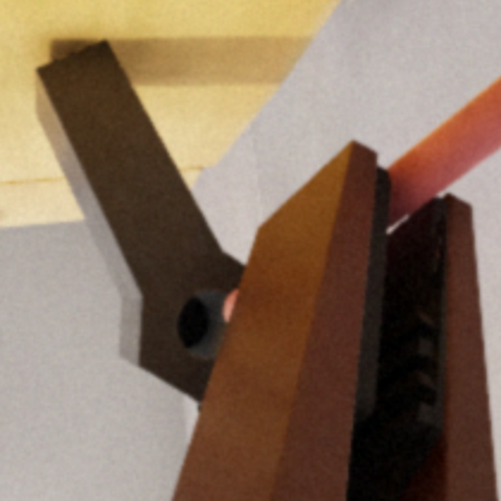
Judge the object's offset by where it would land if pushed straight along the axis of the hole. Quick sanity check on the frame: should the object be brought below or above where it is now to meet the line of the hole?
Below
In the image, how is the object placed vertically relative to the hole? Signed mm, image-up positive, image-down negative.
+1.5 mm
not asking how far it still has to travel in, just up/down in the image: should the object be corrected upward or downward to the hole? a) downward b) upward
a
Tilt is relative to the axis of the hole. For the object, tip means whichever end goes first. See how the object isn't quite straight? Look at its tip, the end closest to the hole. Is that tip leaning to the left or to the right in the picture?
Left
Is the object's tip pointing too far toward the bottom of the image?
Yes
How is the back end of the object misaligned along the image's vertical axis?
Tilted up
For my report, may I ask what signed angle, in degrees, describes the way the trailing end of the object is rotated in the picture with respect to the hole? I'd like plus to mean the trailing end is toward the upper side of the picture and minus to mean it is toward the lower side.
+20°
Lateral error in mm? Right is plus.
4.2 mm
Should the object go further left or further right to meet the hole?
left
